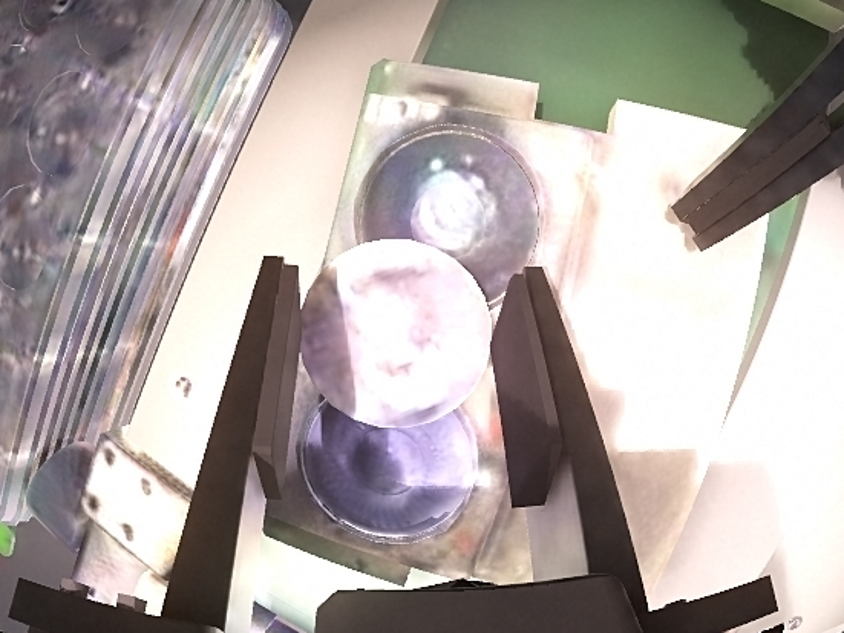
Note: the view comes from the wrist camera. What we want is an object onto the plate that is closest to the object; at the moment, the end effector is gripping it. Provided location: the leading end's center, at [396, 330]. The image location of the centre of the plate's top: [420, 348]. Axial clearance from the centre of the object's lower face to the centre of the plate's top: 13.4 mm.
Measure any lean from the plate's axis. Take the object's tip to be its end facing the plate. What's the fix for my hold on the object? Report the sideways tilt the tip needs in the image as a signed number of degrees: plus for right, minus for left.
16.4°

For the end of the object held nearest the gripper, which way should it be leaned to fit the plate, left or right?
left

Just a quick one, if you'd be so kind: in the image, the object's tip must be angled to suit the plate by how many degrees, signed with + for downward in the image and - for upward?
-17.3°

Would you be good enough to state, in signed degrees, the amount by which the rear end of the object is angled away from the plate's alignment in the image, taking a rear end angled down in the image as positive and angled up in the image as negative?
-17.3°

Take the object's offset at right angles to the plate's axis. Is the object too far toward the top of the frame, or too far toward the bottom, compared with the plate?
Too far toward the top

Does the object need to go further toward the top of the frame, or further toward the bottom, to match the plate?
Further toward the bottom

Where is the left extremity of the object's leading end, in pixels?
[298, 321]

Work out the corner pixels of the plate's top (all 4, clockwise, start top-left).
[363, 90], [594, 132], [467, 585], [259, 513]

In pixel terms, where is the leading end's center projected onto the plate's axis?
[410, 355]

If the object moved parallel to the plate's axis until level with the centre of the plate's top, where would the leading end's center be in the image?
[407, 325]
